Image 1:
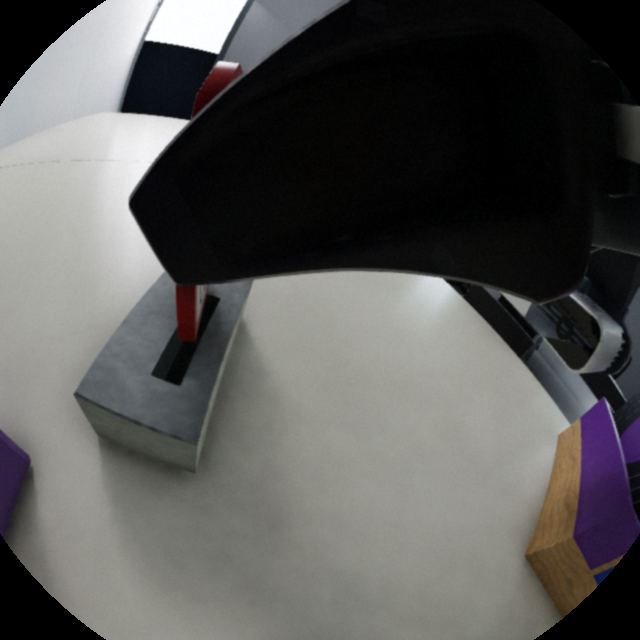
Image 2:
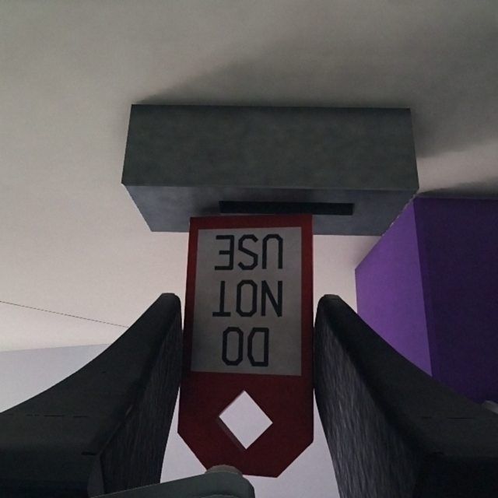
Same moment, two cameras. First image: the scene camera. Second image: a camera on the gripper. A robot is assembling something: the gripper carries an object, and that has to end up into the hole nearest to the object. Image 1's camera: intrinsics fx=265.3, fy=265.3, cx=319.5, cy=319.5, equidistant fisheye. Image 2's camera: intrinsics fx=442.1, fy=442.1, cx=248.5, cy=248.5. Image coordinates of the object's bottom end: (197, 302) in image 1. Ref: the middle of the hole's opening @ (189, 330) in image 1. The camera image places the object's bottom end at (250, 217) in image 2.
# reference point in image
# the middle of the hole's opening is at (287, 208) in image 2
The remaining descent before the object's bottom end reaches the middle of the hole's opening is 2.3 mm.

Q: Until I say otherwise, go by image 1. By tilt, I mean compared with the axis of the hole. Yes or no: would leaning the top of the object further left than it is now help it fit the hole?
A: no
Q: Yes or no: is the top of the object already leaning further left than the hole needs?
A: yes
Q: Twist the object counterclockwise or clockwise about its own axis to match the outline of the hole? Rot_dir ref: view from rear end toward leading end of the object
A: clockwise
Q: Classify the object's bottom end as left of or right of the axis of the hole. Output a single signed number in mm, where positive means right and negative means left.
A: 1.2
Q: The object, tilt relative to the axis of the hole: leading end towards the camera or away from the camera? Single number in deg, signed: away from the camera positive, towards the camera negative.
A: -2.1
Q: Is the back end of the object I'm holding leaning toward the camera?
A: No.
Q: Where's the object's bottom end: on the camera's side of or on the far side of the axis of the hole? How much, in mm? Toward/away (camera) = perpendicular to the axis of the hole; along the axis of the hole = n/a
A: far side, 10.7 mm
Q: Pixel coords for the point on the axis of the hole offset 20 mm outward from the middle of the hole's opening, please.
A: (197, 275)
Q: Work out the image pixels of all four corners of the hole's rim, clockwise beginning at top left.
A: (199, 290), (220, 298), (180, 386), (150, 375)
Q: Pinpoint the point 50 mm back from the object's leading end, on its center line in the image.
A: (215, 141)
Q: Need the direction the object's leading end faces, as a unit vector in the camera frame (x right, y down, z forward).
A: [-0.29, 0.76, 0.59]
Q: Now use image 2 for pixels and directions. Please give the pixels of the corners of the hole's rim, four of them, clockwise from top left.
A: (218, 200), (359, 203), (352, 215), (220, 213)
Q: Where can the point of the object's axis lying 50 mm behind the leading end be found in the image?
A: (245, 396)
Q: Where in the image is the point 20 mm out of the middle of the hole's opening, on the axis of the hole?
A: (287, 274)
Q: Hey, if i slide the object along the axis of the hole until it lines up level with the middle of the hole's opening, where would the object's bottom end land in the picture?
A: (250, 210)
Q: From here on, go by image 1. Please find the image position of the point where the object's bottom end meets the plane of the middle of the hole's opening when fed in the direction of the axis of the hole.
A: (196, 307)
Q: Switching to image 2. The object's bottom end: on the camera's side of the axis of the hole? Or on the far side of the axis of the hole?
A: far side
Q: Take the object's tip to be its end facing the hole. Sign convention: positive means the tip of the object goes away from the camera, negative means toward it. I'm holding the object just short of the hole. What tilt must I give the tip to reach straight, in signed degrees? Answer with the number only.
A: 6.7
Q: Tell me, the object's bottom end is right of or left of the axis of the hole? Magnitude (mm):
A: left, 10.7 mm
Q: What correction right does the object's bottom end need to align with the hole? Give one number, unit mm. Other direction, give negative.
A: 10.7
